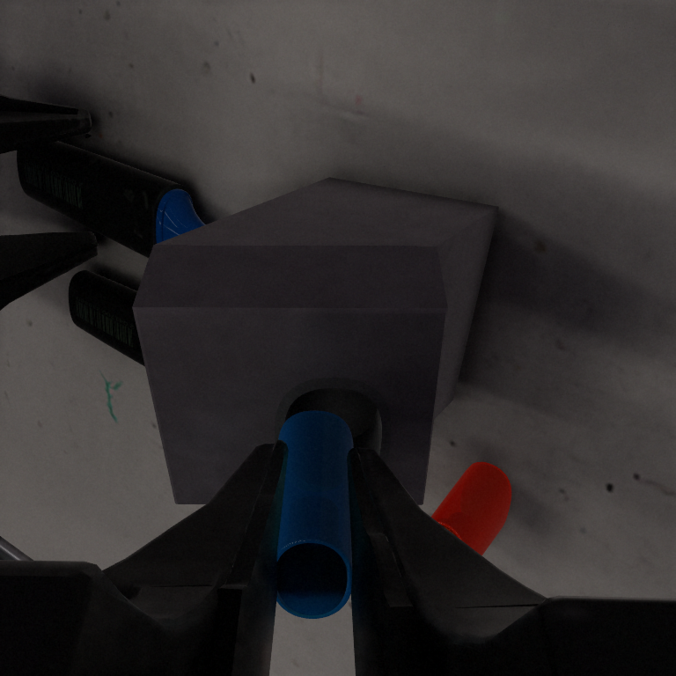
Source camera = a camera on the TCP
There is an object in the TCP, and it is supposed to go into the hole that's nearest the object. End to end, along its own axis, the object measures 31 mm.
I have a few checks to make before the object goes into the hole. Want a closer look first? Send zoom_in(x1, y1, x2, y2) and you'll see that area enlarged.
zoom_in(130, 280, 470, 620)
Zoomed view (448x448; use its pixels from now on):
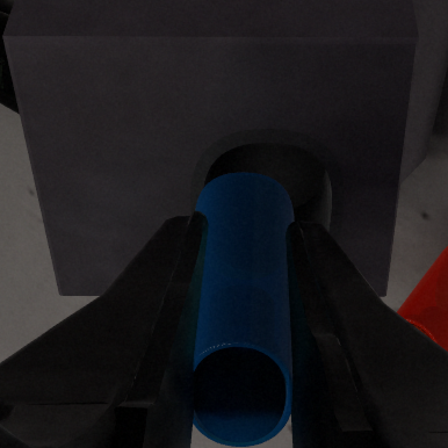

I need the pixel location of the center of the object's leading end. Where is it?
(244, 230)

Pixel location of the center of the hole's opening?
(267, 211)

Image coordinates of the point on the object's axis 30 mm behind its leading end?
(238, 393)

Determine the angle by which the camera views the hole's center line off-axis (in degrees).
48°

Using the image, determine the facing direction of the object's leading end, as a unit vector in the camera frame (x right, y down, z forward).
[0.00, -0.64, 0.77]

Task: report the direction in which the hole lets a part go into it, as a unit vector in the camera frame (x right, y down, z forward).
[0.00, -0.65, 0.76]

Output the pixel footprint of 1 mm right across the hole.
5.8

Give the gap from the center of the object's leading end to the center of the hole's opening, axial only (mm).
7.6 mm

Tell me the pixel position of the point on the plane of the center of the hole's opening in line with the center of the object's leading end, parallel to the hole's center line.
(245, 195)

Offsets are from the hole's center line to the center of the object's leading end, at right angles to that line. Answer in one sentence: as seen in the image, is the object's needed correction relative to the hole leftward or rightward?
Its needed correction is rightward.

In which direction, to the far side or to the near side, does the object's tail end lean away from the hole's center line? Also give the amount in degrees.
0°

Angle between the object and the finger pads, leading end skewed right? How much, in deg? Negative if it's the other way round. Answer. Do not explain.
0

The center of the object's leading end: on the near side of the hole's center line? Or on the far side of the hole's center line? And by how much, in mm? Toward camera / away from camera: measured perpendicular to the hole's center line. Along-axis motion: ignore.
Near side, 4.0 mm

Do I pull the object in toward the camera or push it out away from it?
Push it out away from the camera, 4.0 mm.
